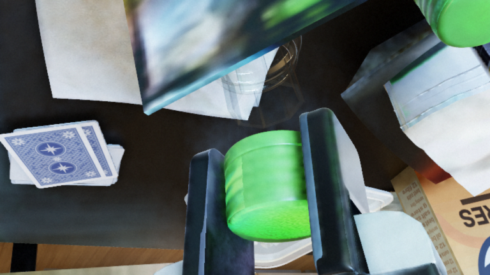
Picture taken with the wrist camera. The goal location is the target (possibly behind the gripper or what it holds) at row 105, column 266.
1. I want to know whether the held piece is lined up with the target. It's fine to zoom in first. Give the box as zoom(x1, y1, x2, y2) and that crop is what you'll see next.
zoom(150, 20, 360, 230)
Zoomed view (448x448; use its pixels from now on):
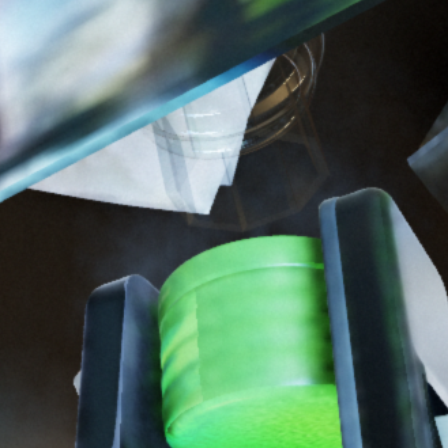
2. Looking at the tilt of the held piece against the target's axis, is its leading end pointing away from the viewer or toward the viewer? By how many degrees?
0°
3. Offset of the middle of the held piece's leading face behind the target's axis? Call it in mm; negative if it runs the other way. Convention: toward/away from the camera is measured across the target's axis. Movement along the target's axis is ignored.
2
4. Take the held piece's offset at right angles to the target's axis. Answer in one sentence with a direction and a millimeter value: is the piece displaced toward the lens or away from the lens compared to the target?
It is displaced 2 mm away from the lens.
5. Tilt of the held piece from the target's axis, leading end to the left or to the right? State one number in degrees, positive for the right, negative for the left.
8
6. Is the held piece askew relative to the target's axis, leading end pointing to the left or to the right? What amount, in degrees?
right, 8°
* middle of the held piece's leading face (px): (269, 294)
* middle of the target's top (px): (248, 183)
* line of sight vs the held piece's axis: 61°
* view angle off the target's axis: 53°
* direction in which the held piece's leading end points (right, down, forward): [-0.05, -0.84, 0.54]
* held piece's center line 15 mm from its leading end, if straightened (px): (299, 412)
